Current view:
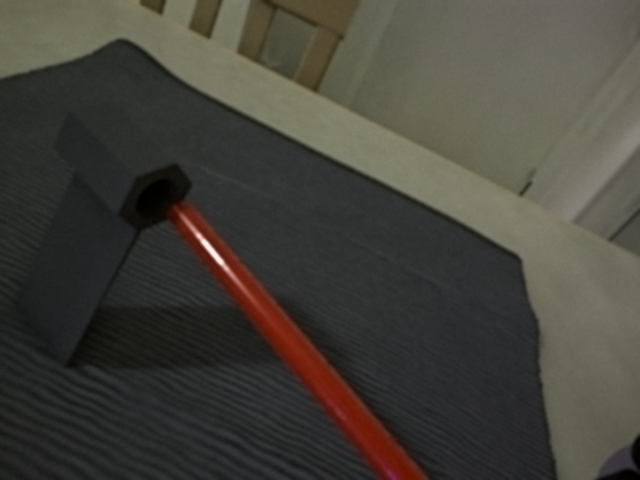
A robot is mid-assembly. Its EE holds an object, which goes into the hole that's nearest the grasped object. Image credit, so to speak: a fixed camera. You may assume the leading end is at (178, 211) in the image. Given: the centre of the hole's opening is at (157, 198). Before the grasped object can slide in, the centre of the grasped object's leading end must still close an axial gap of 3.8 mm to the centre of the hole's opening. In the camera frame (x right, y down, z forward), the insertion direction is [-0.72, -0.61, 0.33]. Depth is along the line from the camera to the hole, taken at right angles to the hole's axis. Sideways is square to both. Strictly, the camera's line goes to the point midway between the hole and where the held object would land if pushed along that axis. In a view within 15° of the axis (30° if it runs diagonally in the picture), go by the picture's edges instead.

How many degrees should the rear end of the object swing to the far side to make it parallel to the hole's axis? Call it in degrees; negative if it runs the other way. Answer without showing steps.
1
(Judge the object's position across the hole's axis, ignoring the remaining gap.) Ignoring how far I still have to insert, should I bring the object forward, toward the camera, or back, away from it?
I should bring it forward.
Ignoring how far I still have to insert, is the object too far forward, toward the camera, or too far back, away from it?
It's too far back.
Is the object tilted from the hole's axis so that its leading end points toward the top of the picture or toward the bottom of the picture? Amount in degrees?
Up, 5°
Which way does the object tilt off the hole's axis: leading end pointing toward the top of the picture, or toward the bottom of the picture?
Up
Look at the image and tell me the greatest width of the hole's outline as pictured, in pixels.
49 px
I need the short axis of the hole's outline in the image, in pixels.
30 px
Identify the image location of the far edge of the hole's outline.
(167, 208)
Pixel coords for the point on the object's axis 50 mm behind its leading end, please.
(292, 346)
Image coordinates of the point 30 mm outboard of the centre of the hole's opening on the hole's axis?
(229, 269)
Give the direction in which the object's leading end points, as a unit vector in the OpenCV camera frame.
[-0.65, -0.66, 0.37]
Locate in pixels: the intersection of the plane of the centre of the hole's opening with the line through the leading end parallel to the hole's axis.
(170, 203)
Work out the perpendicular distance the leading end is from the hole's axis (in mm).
5.8 mm
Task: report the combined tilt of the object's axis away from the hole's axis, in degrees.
5°
